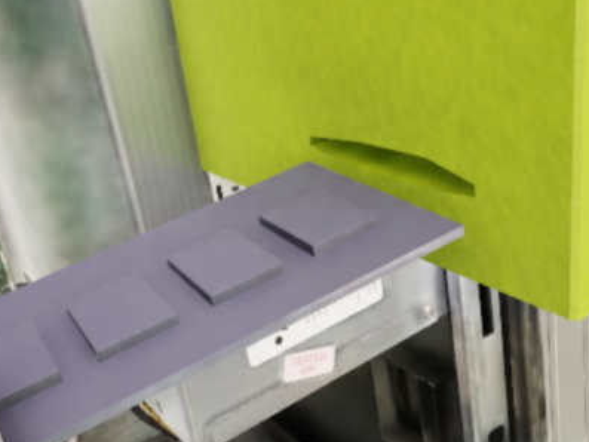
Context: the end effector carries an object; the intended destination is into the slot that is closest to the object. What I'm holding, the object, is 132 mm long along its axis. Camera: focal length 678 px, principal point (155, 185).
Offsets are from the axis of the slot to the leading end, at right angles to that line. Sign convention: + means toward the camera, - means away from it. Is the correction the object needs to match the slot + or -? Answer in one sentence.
The correction is -.

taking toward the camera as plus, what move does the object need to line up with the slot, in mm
-3 mm

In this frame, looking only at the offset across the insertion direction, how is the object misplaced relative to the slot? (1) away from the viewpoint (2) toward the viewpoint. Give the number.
2

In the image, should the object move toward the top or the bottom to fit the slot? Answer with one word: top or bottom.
top

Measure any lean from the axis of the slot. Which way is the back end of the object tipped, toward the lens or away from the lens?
Away from the lens

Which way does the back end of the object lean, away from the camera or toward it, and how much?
Away from the camera, 6 degrees.
